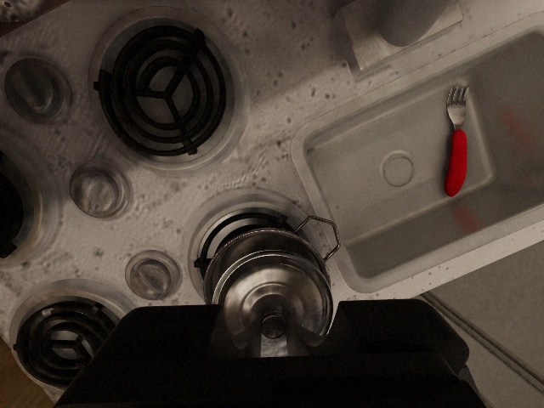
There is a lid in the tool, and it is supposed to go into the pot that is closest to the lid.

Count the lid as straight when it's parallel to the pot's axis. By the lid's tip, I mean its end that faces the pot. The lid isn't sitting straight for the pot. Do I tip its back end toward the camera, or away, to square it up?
Away

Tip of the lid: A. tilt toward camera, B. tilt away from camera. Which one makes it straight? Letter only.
A

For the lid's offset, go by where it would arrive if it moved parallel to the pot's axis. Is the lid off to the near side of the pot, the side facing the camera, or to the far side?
far

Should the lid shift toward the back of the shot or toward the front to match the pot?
Toward the front

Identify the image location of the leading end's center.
(272, 308)

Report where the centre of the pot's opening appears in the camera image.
(267, 290)

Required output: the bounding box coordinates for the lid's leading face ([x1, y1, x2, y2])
[212, 248, 333, 365]

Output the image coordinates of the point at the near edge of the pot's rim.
(266, 231)

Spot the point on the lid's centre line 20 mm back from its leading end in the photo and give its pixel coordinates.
(273, 325)

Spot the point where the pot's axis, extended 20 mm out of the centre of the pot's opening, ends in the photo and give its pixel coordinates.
(267, 307)

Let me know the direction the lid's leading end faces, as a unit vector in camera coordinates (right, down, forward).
[-0.02, -0.07, 1.00]

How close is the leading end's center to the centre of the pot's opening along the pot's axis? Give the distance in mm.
7.4 mm

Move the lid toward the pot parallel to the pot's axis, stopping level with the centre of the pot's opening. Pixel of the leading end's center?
(272, 302)
